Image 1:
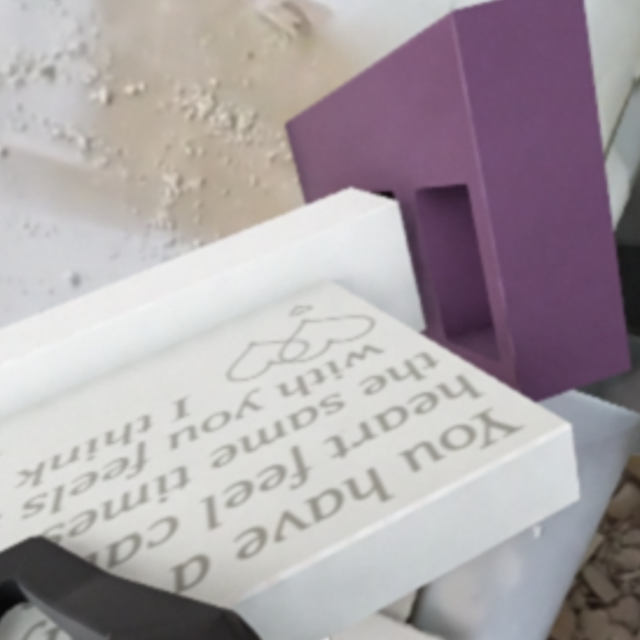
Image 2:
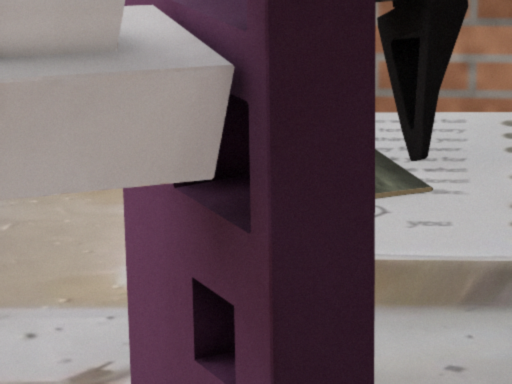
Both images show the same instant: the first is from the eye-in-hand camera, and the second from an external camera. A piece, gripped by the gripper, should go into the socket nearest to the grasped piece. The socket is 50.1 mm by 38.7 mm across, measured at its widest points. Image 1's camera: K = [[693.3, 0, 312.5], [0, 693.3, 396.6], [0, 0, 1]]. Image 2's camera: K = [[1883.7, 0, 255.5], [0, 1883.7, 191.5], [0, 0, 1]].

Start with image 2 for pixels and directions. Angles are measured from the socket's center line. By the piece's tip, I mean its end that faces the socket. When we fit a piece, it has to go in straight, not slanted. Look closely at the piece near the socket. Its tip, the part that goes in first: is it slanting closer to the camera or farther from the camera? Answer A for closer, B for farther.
B
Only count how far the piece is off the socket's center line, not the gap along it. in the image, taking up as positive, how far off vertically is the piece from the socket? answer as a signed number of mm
+17.2 mm
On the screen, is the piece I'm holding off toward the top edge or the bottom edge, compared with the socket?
top
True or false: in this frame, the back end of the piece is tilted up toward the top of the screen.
True
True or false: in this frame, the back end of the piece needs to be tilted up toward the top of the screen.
False
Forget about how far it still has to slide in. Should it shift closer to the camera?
No
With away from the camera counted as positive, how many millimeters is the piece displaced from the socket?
-1.8 mm
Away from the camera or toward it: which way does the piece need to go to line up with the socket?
away
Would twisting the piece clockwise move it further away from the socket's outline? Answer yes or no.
Yes
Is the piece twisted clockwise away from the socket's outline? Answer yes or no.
Yes
